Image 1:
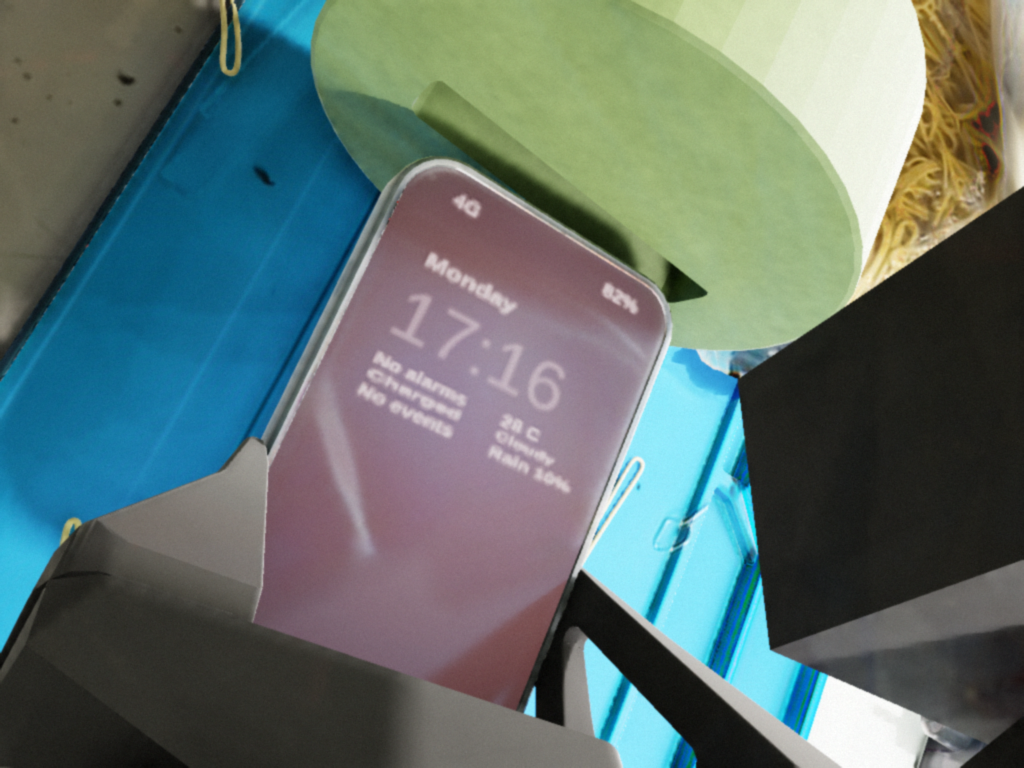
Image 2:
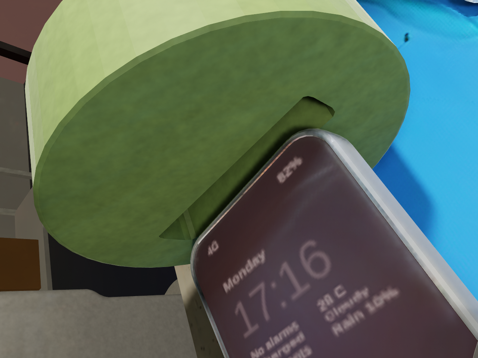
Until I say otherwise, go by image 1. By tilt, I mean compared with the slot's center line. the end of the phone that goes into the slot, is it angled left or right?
left

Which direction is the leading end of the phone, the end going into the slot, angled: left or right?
left

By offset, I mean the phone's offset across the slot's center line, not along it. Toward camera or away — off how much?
2.2 mm away from the camera.

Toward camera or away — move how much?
2.2 mm toward the camera.

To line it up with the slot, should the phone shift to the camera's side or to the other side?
the camera's side

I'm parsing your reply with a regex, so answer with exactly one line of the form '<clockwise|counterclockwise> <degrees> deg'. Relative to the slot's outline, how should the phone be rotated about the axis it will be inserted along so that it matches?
clockwise 1.9 deg

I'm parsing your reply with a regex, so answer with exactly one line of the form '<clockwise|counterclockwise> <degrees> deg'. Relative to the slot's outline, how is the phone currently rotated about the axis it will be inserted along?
counterclockwise 1.9 deg

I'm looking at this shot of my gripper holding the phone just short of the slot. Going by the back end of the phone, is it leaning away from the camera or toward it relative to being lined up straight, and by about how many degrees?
Away from the camera, 4.2°

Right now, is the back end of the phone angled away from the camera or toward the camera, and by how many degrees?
Away from the camera, 4.2 degrees

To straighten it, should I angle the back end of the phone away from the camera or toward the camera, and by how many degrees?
Toward the camera, 4.2 degrees
